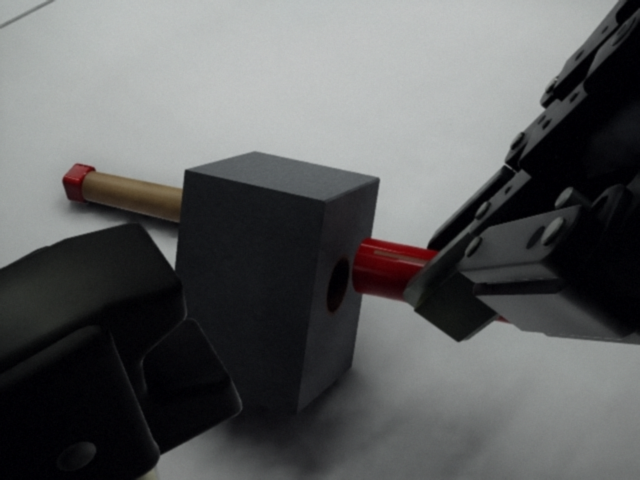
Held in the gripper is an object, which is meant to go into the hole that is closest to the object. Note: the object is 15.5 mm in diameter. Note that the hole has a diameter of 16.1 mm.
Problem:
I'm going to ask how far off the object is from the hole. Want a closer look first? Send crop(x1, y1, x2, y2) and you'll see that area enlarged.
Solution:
crop(270, 180, 430, 340)
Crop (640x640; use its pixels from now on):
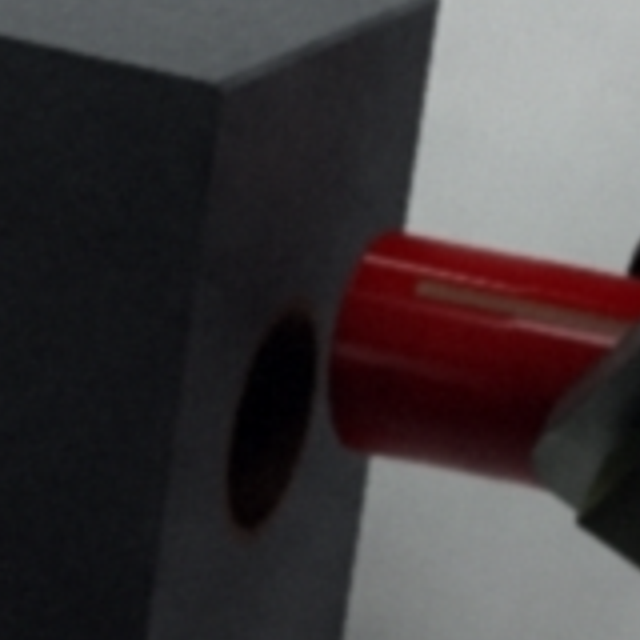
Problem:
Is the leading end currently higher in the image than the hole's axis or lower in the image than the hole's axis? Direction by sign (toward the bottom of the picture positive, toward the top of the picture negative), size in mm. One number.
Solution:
-7.0
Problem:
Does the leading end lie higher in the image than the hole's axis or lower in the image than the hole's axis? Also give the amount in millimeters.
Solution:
Higher, 7.0 mm
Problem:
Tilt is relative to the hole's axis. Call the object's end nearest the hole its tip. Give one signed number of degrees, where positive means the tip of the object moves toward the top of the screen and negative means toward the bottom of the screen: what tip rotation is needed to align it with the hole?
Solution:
2
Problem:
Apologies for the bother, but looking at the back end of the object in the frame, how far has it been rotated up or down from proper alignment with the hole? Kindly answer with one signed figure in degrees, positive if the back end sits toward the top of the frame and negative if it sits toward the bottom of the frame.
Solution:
+2°
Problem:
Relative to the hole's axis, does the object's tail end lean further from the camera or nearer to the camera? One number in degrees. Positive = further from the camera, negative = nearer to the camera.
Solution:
-3
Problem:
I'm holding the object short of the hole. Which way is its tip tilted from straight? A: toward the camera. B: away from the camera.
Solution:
B
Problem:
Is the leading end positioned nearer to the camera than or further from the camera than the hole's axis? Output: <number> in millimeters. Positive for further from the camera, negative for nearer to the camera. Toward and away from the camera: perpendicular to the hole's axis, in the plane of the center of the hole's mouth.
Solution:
-4.4
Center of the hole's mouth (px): [273, 419]
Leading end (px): [370, 340]
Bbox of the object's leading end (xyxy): [325, 231, 413, 450]
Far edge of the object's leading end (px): [407, 350]
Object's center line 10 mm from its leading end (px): [505, 367]
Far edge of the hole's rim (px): [307, 426]
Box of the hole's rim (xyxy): [227, 309, 316, 530]
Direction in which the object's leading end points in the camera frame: [-0.90, -0.18, 0.39]
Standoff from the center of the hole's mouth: 7.0 mm
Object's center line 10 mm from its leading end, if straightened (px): [506, 373]
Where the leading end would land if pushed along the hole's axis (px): [277, 317]
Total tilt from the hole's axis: 4°
